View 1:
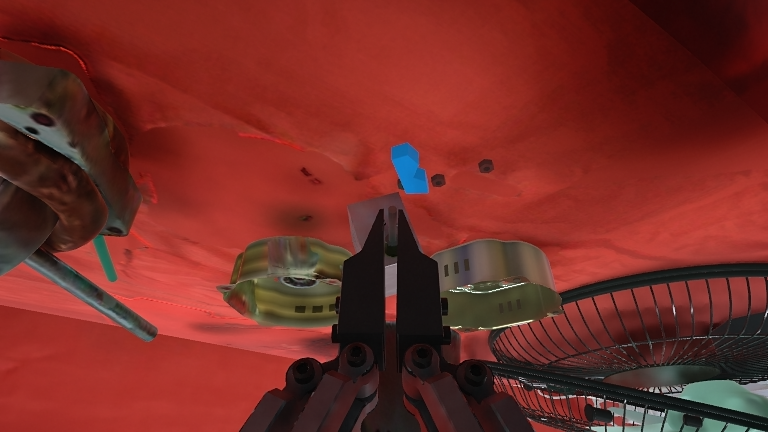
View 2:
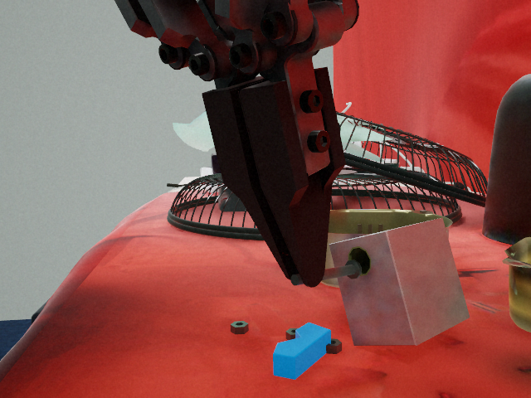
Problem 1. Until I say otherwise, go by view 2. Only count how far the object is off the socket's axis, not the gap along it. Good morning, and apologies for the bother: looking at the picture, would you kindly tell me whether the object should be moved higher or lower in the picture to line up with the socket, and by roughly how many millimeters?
Higher, by 2.1 mm
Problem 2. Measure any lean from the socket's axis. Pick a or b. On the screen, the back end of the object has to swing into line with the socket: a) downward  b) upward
a
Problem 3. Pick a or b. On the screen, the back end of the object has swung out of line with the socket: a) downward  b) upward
b
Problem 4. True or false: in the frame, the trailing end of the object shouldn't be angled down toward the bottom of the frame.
False
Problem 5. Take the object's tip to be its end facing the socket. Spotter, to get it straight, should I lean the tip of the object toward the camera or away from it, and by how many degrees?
Toward the camera, 2°
